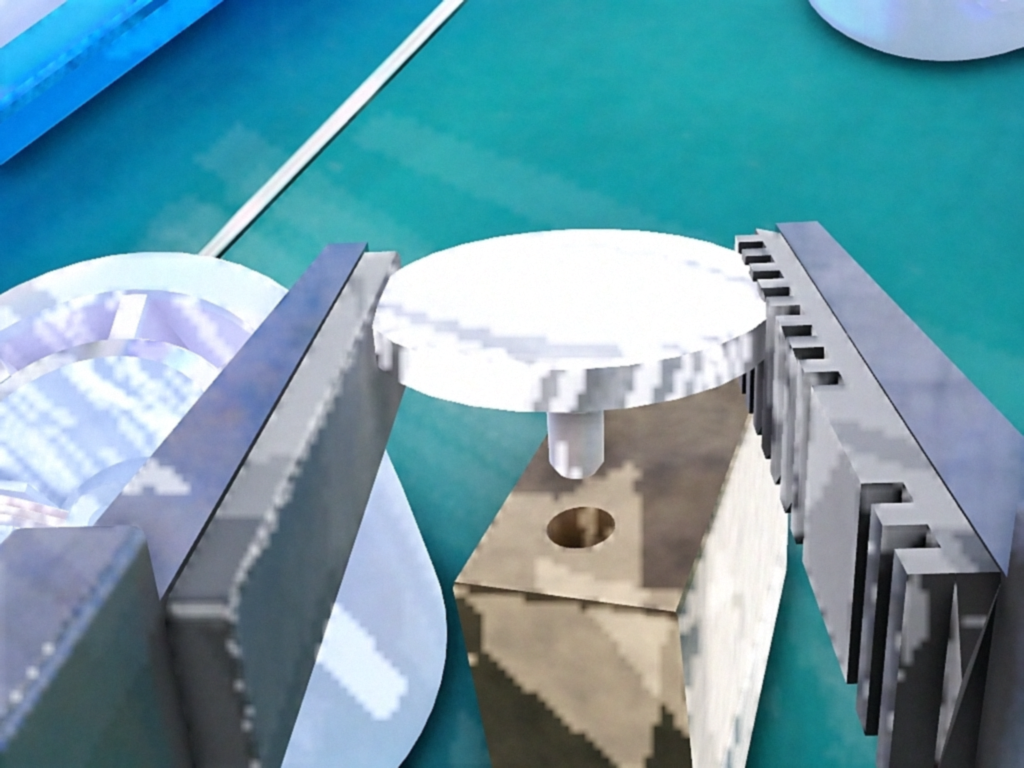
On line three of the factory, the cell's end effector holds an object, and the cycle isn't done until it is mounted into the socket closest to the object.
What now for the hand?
Swing the object's back end 5.3° left and 5.0° closer to the camera, pivoting on its leading end. Shift the object 1.8 mm closer to the camera. Then push it straight in.
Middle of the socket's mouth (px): (580, 527)
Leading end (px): (577, 469)
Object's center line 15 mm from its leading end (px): (571, 303)
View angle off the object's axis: 61.9°
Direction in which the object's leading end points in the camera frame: [0.06, 0.91, 0.40]
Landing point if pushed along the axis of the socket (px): (583, 513)
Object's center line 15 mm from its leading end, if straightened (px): (554, 311)
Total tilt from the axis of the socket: 7.2°
